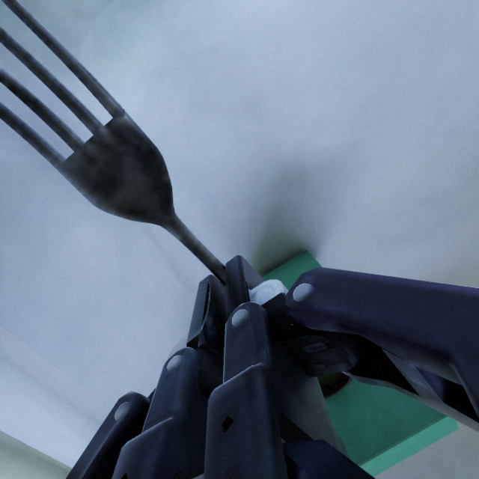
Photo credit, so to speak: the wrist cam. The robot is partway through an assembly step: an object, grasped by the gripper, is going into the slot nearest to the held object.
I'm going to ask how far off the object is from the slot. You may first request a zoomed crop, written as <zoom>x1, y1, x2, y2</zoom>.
<zoom>270, 340, 370, 440</zoom>
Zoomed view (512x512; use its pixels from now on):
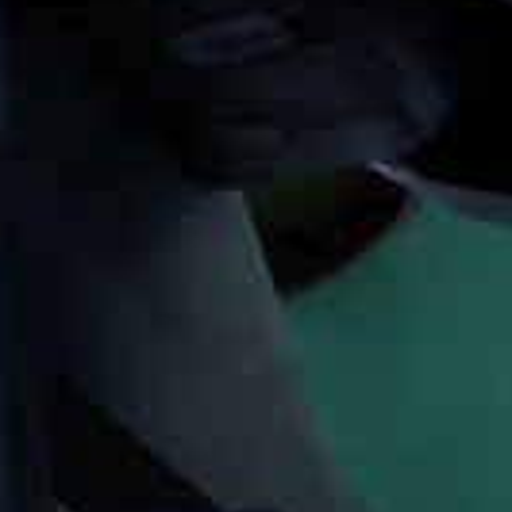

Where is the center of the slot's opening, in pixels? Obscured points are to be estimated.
x=311, y=241

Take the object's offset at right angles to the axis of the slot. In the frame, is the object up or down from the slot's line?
It's up from the line in the frame.

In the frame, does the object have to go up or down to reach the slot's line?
It has to go down in the frame.

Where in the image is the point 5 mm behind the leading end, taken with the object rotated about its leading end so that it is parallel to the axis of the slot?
x=314, y=194

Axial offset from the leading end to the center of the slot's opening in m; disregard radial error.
0.0008 m

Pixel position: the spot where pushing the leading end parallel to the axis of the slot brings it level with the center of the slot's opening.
x=331, y=219

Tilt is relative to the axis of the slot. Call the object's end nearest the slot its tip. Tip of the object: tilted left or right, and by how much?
Right by 8°

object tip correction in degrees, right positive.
-8

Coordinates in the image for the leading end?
x=328, y=216

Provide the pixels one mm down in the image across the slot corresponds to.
9.2

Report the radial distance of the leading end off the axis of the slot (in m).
0.0033
